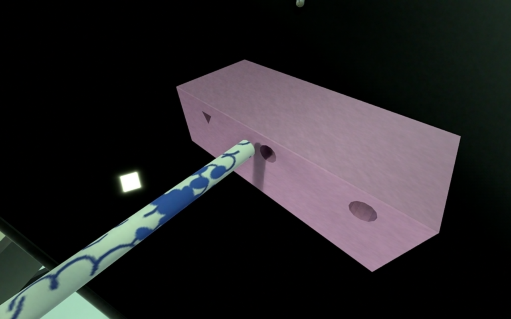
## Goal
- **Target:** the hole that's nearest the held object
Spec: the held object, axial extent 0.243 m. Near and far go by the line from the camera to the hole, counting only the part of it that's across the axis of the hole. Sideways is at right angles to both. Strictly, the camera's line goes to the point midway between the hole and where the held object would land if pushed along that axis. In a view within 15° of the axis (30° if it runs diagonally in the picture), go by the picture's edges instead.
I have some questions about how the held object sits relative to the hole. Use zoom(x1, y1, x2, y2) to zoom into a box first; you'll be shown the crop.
zoom(210, 100, 310, 200)
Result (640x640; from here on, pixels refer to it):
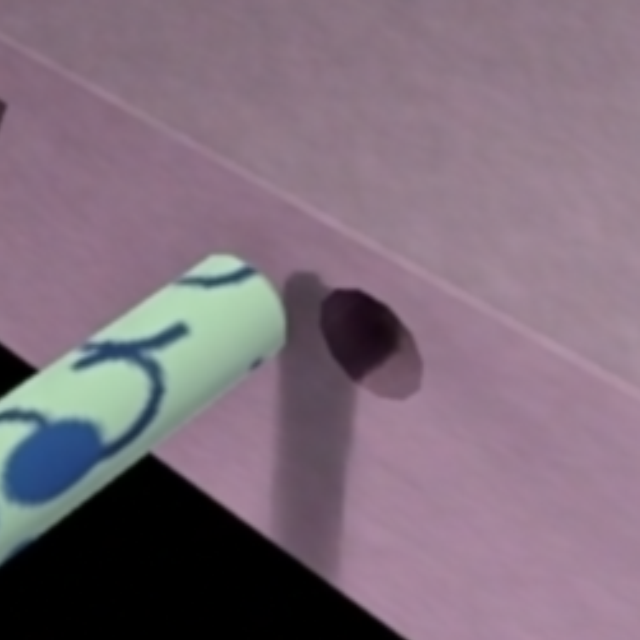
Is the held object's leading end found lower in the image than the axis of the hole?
No
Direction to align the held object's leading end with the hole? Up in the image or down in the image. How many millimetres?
Down, 7 mm
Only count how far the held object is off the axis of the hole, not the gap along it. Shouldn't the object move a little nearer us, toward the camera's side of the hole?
No
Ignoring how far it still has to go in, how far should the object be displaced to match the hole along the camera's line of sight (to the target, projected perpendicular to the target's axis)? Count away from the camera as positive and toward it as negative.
+3 mm
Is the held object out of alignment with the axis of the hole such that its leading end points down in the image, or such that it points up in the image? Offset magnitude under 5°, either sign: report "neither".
neither
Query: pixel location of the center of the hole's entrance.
(369, 345)
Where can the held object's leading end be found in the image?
(252, 299)
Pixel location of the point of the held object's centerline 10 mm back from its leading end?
(131, 386)
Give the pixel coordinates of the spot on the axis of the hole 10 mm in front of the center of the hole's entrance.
(269, 429)
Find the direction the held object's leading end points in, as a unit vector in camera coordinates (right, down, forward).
[0.68, -0.53, 0.51]
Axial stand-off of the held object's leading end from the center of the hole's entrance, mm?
7 mm
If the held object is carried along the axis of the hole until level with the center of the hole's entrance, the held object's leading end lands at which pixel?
(323, 245)
